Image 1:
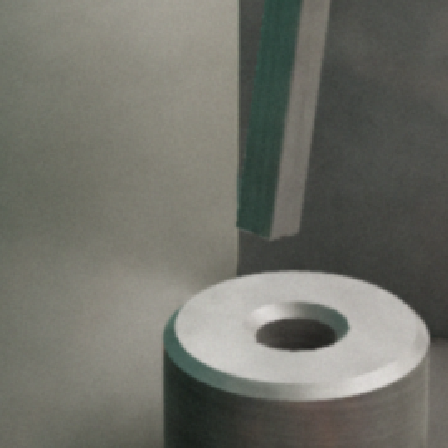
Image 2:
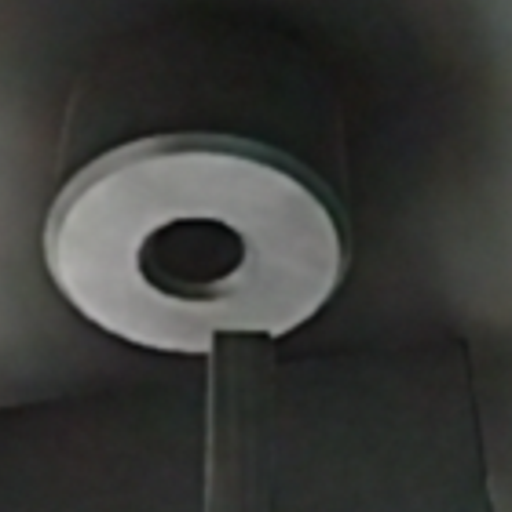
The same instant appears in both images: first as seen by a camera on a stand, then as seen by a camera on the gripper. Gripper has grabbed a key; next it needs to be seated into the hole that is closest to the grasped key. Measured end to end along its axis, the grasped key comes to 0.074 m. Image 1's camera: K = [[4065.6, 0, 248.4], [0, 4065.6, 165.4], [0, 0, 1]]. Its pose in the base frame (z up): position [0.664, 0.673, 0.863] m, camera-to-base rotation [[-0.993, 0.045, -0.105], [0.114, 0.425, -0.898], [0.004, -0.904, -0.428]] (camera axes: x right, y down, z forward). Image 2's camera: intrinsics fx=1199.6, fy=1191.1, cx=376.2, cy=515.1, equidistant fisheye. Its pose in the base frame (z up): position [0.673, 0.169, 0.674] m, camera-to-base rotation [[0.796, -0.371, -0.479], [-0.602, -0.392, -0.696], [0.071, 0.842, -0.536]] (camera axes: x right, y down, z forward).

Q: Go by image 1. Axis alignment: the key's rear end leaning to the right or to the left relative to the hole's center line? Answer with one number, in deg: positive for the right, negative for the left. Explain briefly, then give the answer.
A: Leading end at (266, 231)
30 mm back along its center line: (290, 55)
If it were straight, that would be at (267, 63)
The difference has a component of 22.3 px to the right
At about 6.2 px/mm, that's 22.3 / 6.2 = 3.6 mm
Its rear end leans asin(3.6 / 30) = 7° that way, so its leading end points to the left
Answer: 7
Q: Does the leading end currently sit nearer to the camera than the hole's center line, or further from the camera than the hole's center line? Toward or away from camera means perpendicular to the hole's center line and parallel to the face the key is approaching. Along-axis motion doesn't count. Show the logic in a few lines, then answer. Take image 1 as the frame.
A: Image 1: leading end at (266, 231), hole at (296, 326)
Image 2: leading end at (239, 342), hole at (197, 260)
Let g be the gap along the axis, d the offset away from image 1's camera, and s the offset to the right in image 1
s ≈ -4.9 mm
In image 1 it looks 15.5 mm out along the axis: 0.89 g + 0.46 d = 15.5
In image 2 it looks 6.0 mm across the axis (right is positive): 0.61 d - 0.79 s = 6.0
Solving: g = 15.6 mm, d = 3.5 mm
Answer: Further
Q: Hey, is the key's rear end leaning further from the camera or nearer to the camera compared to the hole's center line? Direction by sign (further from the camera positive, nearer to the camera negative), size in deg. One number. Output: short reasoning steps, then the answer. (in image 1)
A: If it were straight, the key would be seen about 64° from end-on
It's seen about 73° from end-on
Its rear end leans 73 - 64 = 9° further from the camera, so its leading end points nearer to the camera
Answer: 9
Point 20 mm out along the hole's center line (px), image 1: (297, 217)
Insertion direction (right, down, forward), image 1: [0.00, 0.90, 0.43]
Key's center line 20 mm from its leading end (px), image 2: (239, 479)
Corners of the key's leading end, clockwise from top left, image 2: (211, 326), (272, 328), (266, 357), (208, 355)
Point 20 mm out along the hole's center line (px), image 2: (194, 367)
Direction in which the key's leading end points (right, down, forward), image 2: [-0.04, -0.93, 0.36]
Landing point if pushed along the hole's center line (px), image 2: (240, 259)
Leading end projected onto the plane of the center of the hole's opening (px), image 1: (266, 316)
